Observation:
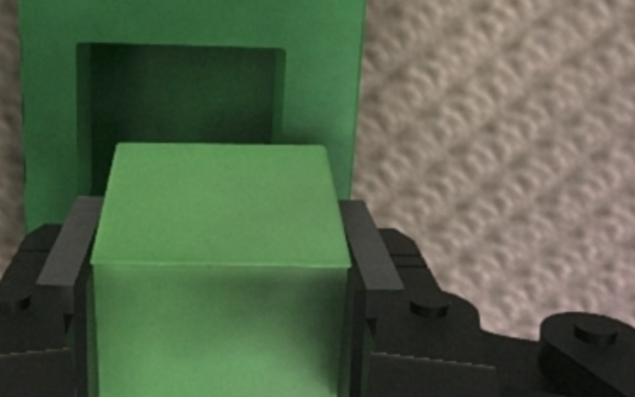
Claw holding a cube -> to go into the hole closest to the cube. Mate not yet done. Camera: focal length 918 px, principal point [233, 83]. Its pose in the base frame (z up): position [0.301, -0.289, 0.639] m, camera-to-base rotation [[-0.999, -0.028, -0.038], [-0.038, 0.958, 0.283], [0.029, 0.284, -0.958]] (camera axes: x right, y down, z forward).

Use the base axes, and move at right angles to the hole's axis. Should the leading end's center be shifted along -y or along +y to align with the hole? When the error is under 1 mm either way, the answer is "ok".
-y
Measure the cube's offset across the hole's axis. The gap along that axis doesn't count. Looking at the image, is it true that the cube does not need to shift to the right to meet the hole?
Yes
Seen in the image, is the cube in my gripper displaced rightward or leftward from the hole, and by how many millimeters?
Rightward, 7.7 mm
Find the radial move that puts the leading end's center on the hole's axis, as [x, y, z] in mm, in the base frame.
[7.8, -13.0, 0.0]
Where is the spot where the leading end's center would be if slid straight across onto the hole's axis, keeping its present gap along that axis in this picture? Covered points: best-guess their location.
[177, 162]
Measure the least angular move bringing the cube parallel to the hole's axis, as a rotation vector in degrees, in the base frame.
[8, -1, 0]
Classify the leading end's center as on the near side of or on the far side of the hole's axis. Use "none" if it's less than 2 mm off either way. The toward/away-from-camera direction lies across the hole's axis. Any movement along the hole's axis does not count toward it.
Far side
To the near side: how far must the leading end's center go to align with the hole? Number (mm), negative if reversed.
13.1
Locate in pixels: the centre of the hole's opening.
[179, 144]
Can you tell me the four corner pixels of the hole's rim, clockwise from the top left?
[75, 41], [286, 48], [275, 239], [77, 235]
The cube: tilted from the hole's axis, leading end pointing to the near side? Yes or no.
Yes
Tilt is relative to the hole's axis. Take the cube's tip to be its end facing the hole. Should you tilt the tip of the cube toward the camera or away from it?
away
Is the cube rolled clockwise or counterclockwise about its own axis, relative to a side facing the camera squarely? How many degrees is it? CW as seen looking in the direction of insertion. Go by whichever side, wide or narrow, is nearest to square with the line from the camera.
1 degree clockwise
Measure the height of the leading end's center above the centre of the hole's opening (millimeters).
9.1
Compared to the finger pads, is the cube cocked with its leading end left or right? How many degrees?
0 degrees
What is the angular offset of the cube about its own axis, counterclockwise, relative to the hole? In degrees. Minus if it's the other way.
1
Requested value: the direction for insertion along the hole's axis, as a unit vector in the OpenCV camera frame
[-0.03, -0.28, 0.96]
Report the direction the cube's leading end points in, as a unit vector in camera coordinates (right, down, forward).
[-0.01, -0.41, 0.91]
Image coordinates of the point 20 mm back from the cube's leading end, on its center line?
[219, 300]
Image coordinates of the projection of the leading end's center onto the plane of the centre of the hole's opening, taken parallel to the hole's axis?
[219, 210]
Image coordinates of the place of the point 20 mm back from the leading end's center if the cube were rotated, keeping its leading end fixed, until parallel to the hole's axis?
[221, 286]
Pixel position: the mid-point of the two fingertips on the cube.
[220, 266]
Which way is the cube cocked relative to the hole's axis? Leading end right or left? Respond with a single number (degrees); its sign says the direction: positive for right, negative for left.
1
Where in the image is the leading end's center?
[219, 231]
